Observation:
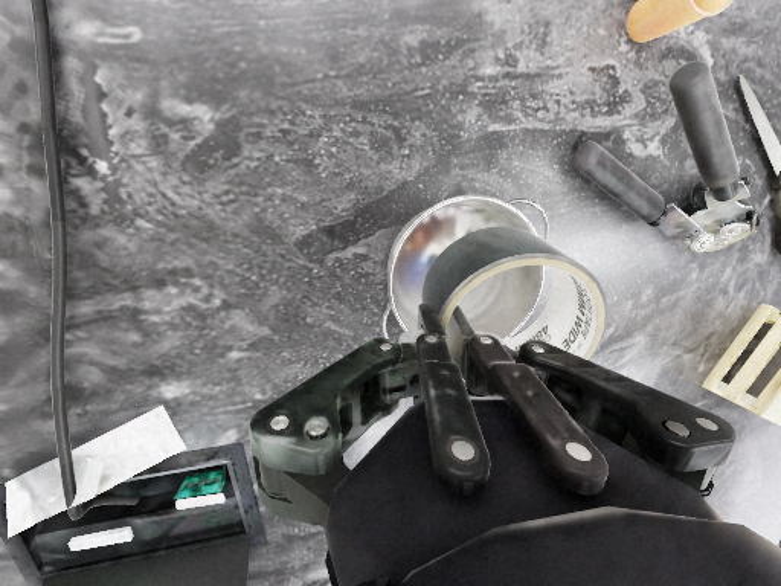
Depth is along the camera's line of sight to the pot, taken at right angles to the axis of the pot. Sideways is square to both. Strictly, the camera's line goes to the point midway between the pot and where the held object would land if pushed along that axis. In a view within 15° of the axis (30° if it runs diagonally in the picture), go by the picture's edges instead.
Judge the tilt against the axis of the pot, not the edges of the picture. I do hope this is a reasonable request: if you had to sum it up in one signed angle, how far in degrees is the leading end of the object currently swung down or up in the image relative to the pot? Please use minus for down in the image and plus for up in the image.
+13°

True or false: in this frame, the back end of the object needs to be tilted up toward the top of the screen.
True

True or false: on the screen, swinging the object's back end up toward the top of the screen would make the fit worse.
False
